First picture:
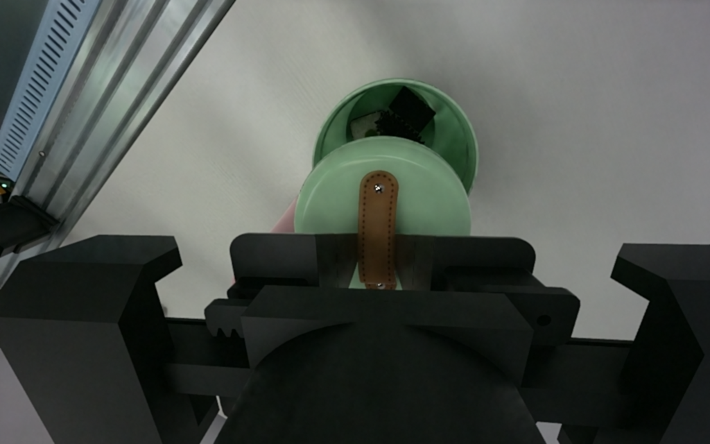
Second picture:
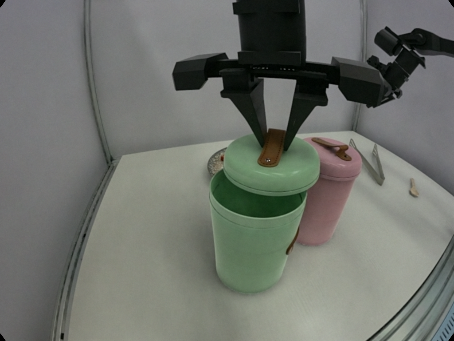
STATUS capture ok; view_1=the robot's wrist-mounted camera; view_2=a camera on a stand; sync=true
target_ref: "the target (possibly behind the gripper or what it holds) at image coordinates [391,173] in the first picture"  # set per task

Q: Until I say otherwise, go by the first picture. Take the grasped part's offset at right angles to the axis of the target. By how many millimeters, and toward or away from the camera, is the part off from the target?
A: 32.5 mm away from the camera.
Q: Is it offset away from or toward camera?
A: Away
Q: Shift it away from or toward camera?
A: Toward
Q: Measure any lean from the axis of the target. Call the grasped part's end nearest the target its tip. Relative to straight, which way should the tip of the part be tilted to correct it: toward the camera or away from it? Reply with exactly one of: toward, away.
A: toward
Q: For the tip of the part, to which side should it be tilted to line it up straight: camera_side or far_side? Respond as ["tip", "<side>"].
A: ["tip", "camera_side"]
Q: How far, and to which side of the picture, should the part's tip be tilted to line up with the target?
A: 2° to the right
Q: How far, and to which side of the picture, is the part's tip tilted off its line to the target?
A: 2° to the left
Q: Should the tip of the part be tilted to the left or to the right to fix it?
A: The tip should be tilted to the right.
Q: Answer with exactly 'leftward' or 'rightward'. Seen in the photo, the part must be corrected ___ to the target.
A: rightward
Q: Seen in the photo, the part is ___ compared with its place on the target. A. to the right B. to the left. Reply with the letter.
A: B
